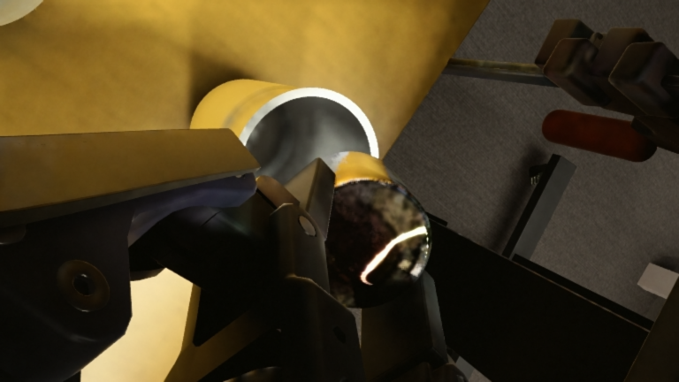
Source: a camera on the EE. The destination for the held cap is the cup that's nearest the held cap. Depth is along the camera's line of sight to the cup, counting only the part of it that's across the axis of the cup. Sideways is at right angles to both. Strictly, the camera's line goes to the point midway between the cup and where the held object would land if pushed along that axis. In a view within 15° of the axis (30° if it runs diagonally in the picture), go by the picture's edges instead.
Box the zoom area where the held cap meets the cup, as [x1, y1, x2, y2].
[160, 0, 540, 380]
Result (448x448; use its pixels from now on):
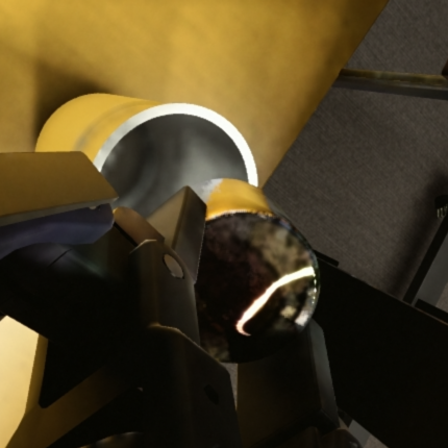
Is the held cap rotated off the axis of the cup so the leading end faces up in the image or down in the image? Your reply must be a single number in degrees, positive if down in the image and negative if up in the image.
-13
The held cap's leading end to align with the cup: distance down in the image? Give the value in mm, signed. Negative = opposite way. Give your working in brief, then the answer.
Leading end at (221,246), cup at (175,197)
Gap along the axis ≈ 33.8 mm
Pushed straight in, it lands at (171,216)
Its miss has a component of 18.4 px down in the image
Scale that way ≈ 3.23 px/mm
Offset = 18.4 / 3.23 = 5.7 mm
So: -5.7
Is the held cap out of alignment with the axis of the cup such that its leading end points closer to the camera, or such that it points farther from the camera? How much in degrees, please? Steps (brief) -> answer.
Leading end at (221,246)
30 mm back along its center line: (239,293)
If it were straight, that would be at (281,282)
The difference has a component of 26.7 px closer to the camera
At about 3.59 px/mm, that's 26.7 / 3.59 = 7.4 mm
Its rear end leans asin(7.4 / 30) = 14° that way, so its leading end points farther from the camera
So: 14° farther
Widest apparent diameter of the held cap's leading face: 141 px
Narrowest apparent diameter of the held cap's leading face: 130 px
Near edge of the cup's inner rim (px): (105,157)
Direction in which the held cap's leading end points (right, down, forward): [-0.12, -0.32, 0.94]
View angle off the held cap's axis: 22°
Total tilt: 20°
